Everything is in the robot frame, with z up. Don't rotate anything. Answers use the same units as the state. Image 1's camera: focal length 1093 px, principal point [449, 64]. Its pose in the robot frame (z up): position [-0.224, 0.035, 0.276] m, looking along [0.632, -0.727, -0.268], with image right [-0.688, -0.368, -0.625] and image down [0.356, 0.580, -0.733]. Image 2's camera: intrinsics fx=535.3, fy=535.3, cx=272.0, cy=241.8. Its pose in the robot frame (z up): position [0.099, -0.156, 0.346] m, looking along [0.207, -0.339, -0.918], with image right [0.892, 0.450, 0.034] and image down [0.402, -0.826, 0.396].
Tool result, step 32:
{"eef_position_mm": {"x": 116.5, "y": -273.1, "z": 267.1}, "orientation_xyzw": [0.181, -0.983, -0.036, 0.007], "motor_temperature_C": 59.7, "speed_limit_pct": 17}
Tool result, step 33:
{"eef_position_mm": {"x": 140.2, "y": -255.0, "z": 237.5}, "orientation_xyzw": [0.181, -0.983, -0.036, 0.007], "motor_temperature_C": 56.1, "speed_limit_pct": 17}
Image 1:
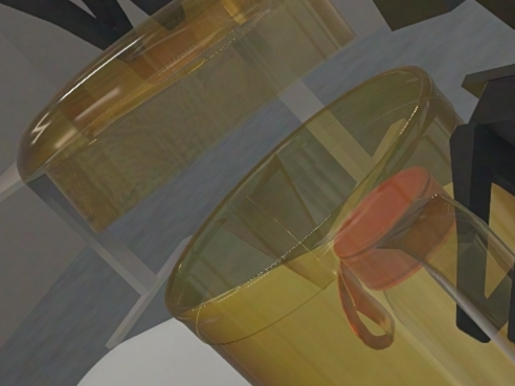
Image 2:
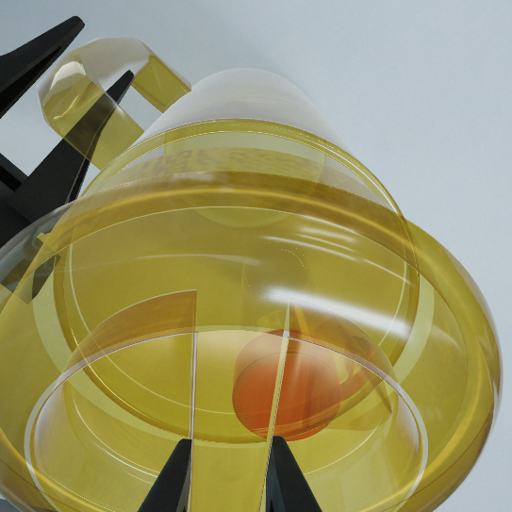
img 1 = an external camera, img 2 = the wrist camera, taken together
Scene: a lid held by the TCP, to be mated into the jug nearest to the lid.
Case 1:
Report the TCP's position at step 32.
{"x": 116.5, "y": -273.1, "z": 267.1}
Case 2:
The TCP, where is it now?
{"x": 140.2, "y": -255.0, "z": 237.5}
